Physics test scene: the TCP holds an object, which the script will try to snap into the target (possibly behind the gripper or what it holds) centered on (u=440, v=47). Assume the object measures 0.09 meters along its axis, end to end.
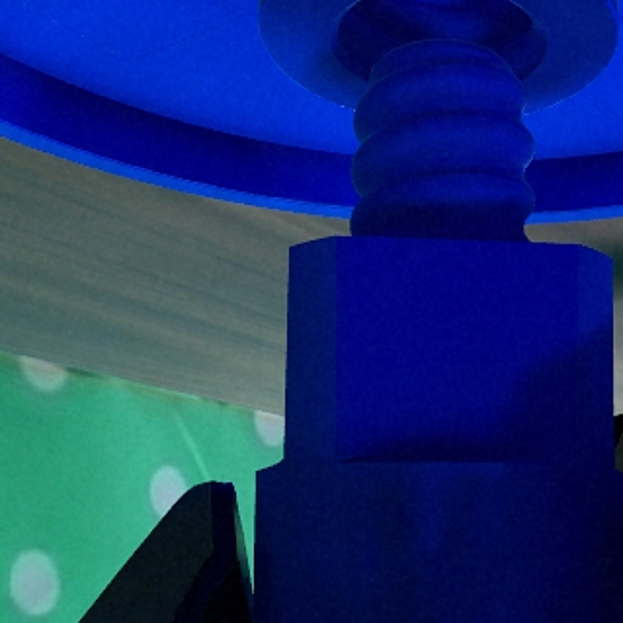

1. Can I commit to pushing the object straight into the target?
No. Swing the object's back end 3° nearer to the camera, pivoting on its leading end. Then slide it straight in.
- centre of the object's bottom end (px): (442, 70)
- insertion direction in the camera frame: [0.03, -0.99, 0.11]
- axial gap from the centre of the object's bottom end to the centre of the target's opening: 3.2 mm
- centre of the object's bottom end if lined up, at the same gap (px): (439, 72)
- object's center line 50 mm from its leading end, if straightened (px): (431, 479)
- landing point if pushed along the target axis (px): (443, 45)
